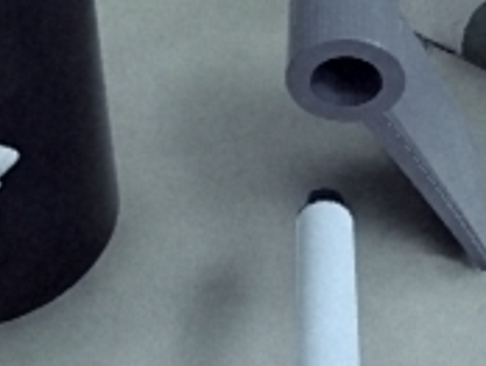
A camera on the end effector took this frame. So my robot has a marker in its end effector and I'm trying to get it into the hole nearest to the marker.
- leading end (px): (324, 203)
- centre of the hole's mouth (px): (346, 82)
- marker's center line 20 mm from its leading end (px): (325, 280)
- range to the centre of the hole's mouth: 15.5 cm
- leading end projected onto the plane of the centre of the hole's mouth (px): (324, 142)
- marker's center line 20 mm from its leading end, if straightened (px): (324, 296)
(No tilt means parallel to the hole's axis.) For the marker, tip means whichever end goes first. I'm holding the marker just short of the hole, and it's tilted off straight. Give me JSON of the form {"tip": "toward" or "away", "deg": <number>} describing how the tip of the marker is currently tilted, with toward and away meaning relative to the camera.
{"tip": "away", "deg": 11.4}
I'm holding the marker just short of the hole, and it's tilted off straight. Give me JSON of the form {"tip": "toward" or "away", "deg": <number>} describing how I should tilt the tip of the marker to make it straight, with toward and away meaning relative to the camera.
{"tip": "toward", "deg": 11.4}
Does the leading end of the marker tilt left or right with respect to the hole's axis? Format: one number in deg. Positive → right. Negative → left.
-0.8
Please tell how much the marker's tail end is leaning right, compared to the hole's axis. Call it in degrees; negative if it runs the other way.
0.8
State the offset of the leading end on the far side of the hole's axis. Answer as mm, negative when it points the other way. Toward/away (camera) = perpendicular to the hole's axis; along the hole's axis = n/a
15.4
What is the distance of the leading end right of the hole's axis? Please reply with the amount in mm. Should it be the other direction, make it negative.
-4.0
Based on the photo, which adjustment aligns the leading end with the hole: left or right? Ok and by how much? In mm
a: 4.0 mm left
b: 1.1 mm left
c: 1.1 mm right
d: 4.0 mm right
d
